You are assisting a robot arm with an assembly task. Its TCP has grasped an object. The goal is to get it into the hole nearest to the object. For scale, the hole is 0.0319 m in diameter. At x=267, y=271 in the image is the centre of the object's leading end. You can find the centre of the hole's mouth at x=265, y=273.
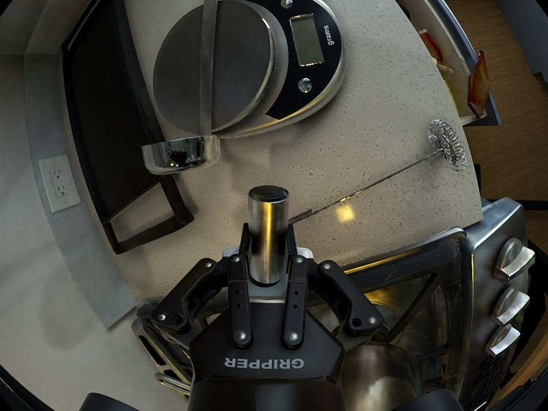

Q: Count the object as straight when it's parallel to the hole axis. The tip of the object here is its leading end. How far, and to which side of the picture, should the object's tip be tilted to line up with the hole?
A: 4° to the right
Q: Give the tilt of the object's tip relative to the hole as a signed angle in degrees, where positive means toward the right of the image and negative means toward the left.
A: -4°
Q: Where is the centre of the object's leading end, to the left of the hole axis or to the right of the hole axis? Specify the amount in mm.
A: 2.1 mm right
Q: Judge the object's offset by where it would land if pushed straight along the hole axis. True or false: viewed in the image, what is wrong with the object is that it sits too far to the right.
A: True
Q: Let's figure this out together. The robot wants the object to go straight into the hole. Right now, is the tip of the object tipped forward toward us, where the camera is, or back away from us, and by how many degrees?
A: Forward toward us, 5 degrees.
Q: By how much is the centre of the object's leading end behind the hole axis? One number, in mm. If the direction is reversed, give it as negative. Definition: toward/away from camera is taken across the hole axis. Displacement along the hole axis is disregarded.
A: -0.3
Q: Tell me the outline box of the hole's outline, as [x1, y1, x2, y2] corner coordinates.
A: [248, 261, 282, 287]
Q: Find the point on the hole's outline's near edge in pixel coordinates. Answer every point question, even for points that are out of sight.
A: x=266, y=287
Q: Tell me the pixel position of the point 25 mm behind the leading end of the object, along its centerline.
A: x=267, y=250
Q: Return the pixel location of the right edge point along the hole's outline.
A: x=282, y=272
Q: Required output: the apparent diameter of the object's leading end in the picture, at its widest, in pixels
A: 34
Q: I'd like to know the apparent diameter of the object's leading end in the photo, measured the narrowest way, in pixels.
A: 23
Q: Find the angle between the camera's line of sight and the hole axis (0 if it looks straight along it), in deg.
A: 40
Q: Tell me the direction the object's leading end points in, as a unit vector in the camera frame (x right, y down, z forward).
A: [-0.03, 0.88, 0.47]
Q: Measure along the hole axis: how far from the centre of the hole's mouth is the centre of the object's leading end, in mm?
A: 3.8 mm
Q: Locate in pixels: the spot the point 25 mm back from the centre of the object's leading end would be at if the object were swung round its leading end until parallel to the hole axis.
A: x=265, y=252
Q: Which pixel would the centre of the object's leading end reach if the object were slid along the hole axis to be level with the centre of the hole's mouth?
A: x=267, y=274
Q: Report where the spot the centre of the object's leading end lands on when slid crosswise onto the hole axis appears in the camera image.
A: x=265, y=271
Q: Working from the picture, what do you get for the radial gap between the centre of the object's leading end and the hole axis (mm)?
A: 2.1
